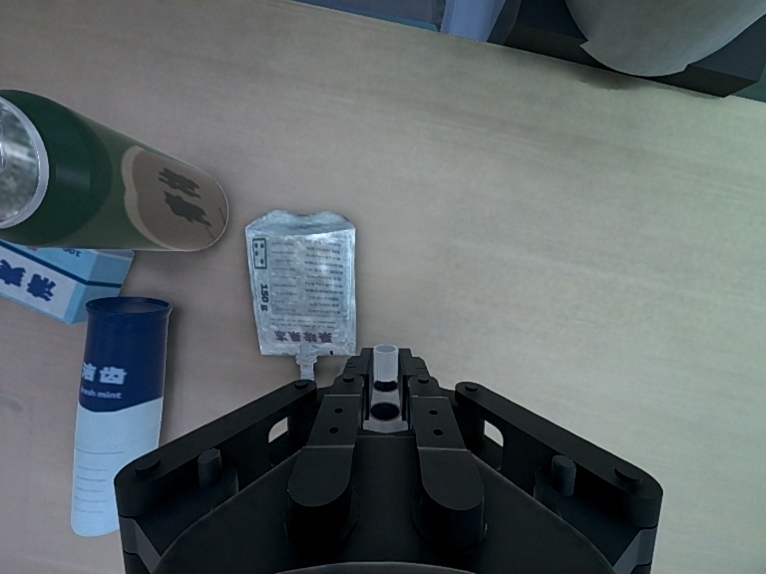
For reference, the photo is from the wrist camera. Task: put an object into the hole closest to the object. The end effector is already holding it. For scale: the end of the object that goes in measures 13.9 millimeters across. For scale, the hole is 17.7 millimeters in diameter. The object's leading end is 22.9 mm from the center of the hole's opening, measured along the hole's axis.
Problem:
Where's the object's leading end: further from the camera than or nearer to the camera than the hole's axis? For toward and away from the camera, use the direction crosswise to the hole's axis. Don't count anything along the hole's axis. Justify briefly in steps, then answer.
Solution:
Leading end at (385, 377), hole at (384, 411)
Gap along the axis ≈ 22.9 mm
Pushed straight in, it lands at (384, 414)
Its miss has a component of 3.6 px nearer to the camera
Scale that way ≈ 0.98 px/mm
Offset = 3.6 / 0.98 = 3.7 mm
Answer: Nearer
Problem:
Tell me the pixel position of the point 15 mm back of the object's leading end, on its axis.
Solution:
(385, 352)
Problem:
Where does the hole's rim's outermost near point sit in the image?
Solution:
(384, 420)
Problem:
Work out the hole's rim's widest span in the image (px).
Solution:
30 px
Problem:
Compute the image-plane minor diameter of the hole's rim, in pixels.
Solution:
17 px
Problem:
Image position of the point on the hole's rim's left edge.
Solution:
(369, 410)
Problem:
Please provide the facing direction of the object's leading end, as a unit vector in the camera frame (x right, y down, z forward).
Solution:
[-0.01, 0.99, 0.12]
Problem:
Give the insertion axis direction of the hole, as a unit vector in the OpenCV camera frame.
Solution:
[-0.01, 0.99, 0.12]
